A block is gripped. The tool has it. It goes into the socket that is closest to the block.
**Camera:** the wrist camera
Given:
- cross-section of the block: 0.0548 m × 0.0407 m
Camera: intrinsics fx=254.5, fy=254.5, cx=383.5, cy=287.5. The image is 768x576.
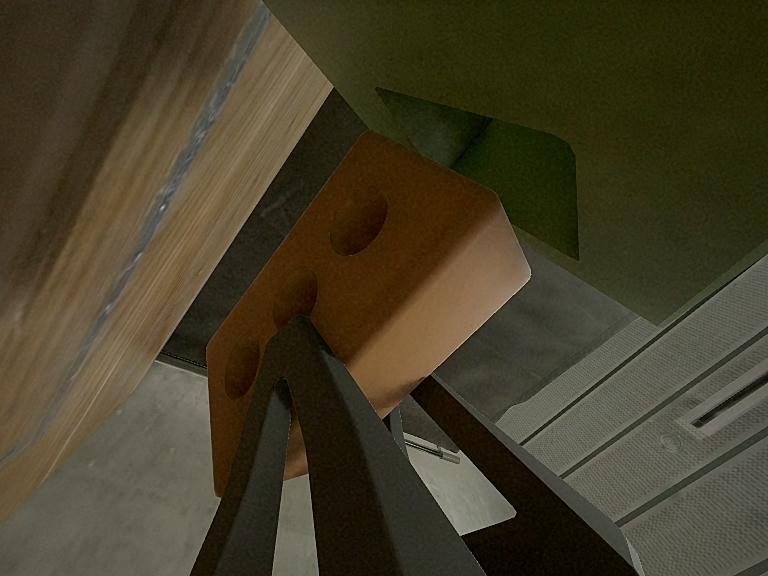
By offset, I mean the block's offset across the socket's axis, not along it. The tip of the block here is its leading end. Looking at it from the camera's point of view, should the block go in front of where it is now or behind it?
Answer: front
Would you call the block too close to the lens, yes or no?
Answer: No
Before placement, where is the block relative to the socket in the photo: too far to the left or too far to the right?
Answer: It's too far to the left.
